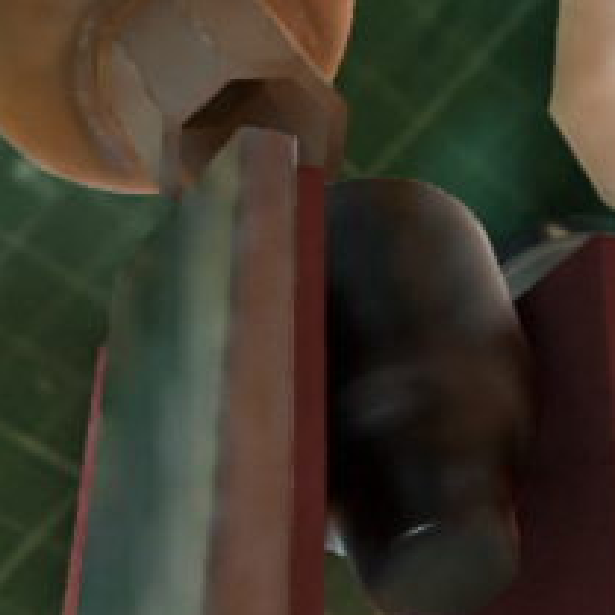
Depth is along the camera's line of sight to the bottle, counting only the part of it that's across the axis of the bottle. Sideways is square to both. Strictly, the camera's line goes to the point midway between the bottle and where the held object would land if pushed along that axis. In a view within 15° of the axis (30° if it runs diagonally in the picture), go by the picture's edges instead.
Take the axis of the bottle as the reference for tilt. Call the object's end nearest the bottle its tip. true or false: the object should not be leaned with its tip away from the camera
false

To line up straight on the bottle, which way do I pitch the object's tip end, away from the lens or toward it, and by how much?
Away from the lens, 3°

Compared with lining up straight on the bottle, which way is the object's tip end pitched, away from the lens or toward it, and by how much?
Toward the lens, 3°

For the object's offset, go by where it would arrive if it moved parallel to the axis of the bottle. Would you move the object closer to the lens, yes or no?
Yes

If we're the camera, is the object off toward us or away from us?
away from us

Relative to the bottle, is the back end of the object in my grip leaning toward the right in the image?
No

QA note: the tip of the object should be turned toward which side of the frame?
Left

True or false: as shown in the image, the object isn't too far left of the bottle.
True
